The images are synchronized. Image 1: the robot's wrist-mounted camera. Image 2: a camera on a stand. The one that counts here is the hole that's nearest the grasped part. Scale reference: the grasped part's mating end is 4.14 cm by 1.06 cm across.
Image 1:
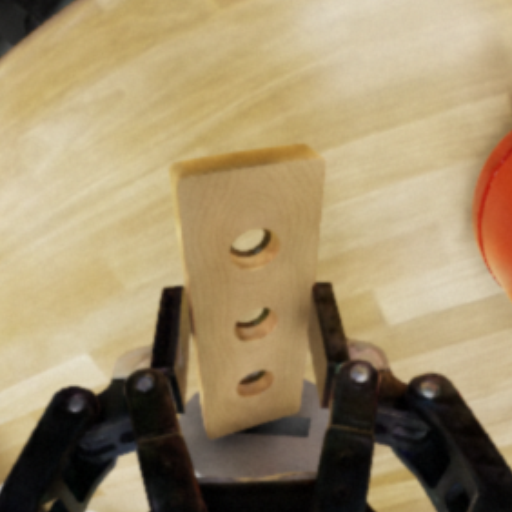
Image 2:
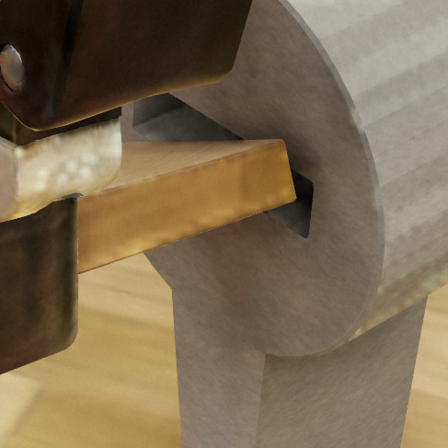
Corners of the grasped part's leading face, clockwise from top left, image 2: (129, 140), (291, 136), (303, 200), (142, 198)
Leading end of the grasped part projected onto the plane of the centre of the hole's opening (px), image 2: (232, 158)
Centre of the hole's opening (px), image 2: (219, 154)
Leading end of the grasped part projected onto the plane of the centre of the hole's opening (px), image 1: (253, 425)
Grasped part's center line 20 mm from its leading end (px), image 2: (112, 199)
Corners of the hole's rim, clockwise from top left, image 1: (214, 411), (310, 417), (309, 437), (209, 431)
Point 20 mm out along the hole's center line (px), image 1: (260, 389)
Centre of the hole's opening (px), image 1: (260, 424)
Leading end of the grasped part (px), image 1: (253, 418)

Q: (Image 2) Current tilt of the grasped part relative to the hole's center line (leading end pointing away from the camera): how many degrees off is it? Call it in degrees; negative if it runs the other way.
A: 4

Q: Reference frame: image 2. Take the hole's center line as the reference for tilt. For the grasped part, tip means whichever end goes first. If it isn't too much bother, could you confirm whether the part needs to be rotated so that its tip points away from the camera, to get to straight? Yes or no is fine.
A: No

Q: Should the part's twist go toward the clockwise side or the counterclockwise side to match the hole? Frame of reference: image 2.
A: clockwise

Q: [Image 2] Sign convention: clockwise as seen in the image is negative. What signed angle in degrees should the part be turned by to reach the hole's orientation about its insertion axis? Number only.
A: -27

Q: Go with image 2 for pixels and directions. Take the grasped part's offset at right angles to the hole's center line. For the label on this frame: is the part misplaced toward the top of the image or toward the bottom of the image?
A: Bottom

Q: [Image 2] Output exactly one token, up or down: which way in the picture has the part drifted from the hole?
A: down

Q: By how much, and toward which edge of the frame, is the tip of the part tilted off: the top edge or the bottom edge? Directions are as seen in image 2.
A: 7° toward the bottom edge

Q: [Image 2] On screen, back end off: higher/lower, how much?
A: Higher, 7°
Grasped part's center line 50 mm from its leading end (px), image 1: (251, 332)

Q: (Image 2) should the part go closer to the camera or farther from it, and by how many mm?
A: farther from the camera, 2.8 mm
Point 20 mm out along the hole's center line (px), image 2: (122, 201)
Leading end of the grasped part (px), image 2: (212, 168)

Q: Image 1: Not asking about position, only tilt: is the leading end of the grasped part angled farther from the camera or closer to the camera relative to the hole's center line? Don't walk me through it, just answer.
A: Farther

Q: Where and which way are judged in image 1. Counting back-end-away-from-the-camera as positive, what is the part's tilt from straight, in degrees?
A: -8 degrees

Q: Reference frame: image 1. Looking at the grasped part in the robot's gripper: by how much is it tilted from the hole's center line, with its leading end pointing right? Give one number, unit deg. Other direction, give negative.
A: 0

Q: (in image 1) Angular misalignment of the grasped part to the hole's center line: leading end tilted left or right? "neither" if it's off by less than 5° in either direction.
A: neither
